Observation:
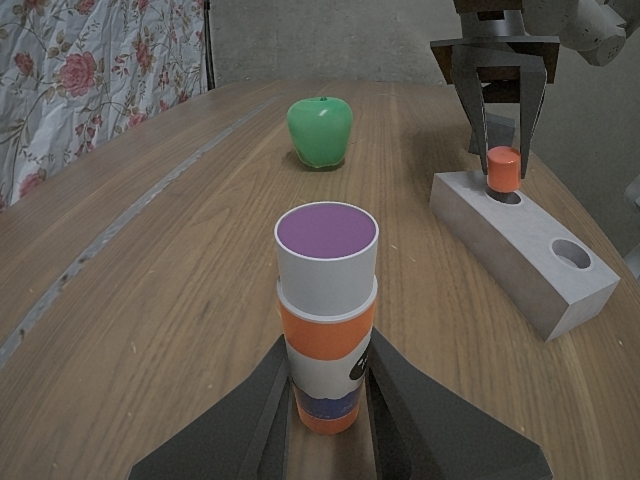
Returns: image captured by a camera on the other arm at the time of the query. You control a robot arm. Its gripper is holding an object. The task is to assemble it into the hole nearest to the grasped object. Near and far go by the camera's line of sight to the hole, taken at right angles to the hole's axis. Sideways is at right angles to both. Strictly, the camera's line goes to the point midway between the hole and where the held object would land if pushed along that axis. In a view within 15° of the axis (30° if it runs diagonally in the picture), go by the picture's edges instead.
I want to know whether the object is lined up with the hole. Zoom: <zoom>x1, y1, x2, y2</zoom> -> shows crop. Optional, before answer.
<zoom>460, 130, 560, 230</zoom>
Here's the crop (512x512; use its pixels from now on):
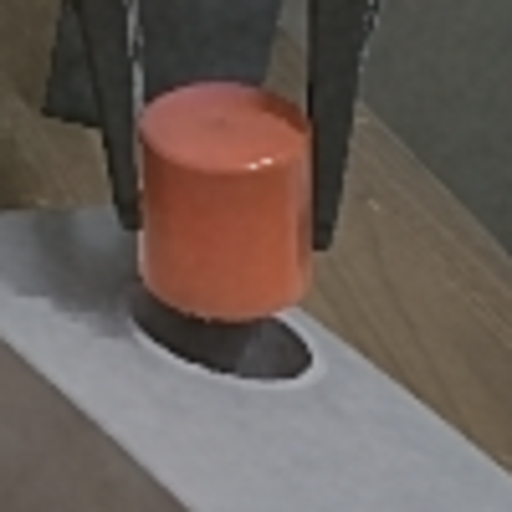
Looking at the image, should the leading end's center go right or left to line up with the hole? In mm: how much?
Right, 2 mm
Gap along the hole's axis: 10 mm
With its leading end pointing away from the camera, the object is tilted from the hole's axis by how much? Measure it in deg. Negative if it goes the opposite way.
+13
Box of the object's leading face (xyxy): [140, 222, 311, 320]
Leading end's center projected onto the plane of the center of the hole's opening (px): (210, 327)
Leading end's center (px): (226, 269)
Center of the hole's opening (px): (221, 331)
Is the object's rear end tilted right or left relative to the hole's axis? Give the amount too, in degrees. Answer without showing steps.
Left, 12°
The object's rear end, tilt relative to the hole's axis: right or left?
Left
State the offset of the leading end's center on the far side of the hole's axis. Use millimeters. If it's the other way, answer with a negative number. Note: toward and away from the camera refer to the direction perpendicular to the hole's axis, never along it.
0
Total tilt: 17°
